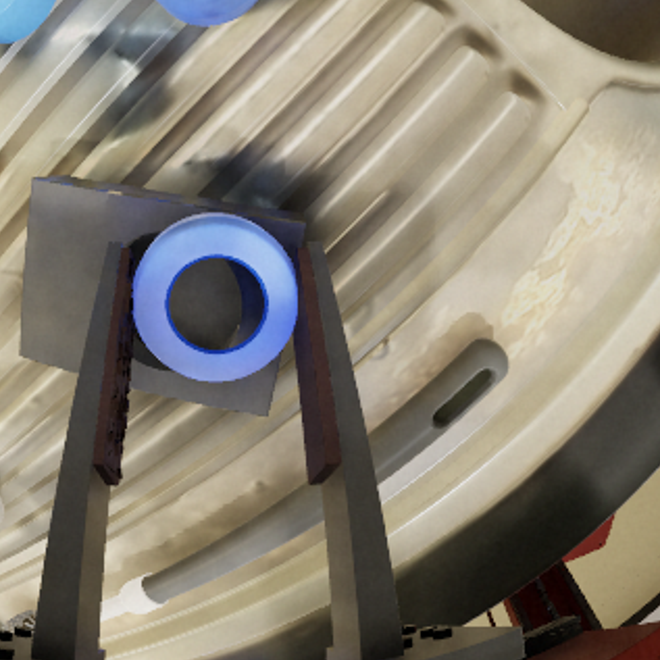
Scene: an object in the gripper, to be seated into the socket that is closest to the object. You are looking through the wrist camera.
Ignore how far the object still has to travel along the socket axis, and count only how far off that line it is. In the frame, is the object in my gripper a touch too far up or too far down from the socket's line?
up
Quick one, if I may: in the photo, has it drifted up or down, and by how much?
Up, 7 mm
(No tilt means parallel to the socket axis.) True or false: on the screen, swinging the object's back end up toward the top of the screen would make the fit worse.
True
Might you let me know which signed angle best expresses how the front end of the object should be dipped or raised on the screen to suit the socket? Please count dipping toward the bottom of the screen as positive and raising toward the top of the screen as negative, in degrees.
-5.3°
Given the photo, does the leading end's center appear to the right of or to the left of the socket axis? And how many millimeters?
Right, 15 mm
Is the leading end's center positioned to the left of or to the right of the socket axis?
Right
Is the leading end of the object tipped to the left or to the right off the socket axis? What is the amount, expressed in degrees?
Left, 10.3°
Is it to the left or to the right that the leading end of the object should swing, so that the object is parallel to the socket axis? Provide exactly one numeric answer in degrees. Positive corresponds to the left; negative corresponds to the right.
-10.3
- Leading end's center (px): (214, 291)
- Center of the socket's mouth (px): (168, 304)
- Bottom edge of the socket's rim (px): (169, 371)
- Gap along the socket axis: 7 mm
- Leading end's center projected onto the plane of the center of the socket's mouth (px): (218, 284)
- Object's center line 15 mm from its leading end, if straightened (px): (205, 306)
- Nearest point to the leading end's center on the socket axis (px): (162, 311)
